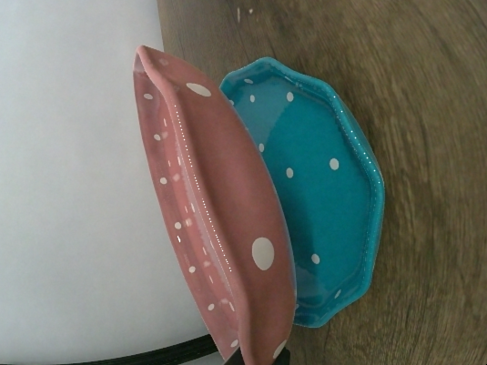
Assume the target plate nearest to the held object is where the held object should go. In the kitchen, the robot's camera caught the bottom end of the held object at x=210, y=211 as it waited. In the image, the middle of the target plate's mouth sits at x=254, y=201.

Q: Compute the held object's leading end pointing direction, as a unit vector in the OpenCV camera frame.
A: [0.93, -0.26, 0.27]
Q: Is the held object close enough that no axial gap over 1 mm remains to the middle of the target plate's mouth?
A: No
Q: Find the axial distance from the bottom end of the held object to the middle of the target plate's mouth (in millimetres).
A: 39 mm
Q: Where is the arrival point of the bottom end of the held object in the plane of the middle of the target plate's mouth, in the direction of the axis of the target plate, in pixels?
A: x=261, y=199
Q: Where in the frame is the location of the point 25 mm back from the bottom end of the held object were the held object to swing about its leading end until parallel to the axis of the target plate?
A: x=172, y=219
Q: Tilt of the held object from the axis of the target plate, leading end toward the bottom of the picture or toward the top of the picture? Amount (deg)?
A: Up, 6.4 degrees
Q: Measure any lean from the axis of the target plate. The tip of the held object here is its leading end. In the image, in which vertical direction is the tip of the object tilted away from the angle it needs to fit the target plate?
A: Up
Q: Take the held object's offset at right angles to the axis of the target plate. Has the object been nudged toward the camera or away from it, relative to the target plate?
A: Toward it
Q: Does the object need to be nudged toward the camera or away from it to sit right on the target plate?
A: Away from it
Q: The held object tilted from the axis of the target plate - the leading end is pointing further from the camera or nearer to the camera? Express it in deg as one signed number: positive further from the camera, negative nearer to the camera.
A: -8.8
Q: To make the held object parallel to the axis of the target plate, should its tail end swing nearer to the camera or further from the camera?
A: Nearer
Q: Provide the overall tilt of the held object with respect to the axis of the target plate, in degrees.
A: 10.9 degrees
